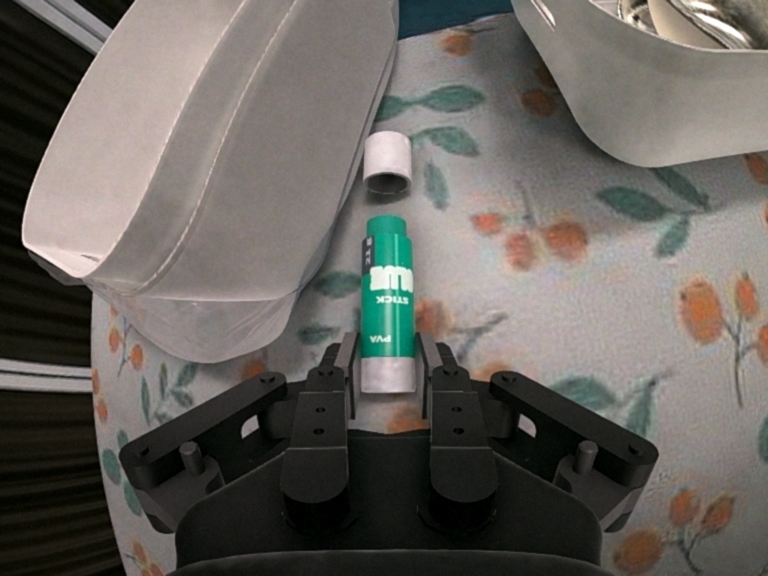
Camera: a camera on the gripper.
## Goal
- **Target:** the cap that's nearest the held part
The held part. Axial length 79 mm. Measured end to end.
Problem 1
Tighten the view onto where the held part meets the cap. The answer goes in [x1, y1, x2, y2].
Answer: [250, 130, 500, 380]
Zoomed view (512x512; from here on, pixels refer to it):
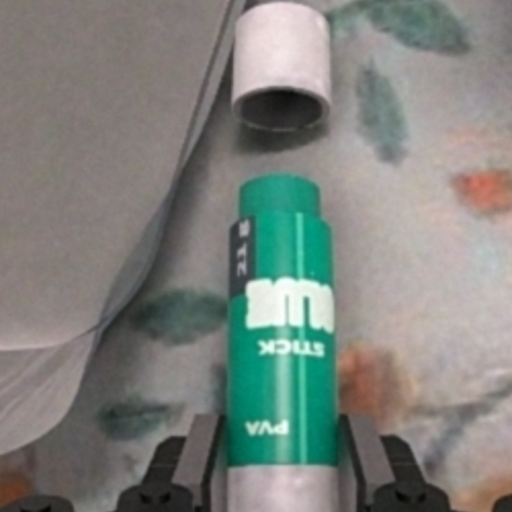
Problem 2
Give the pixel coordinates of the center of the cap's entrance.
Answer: [281, 110]
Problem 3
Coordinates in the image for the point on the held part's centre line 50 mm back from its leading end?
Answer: [281, 401]
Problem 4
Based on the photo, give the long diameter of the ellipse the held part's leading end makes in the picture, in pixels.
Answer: 81 px
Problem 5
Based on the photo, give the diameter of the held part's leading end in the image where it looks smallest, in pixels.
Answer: 35 px
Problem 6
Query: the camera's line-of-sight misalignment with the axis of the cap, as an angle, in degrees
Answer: 62°
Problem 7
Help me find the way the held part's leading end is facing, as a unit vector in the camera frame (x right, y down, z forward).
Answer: [-0.01, -0.96, 0.27]
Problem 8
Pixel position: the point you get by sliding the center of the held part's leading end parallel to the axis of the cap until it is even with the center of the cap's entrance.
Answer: [280, 114]
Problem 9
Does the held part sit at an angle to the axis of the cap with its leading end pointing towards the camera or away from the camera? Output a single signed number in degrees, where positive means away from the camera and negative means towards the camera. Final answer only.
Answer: 4
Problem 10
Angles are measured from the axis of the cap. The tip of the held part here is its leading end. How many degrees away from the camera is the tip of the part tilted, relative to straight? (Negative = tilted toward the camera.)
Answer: 4°
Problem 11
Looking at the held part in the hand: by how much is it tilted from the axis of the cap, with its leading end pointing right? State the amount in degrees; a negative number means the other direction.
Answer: -1
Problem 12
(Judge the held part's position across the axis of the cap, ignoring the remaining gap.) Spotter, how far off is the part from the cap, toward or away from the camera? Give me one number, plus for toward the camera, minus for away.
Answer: -2.2 mm
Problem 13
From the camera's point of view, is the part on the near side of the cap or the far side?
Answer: The far side.
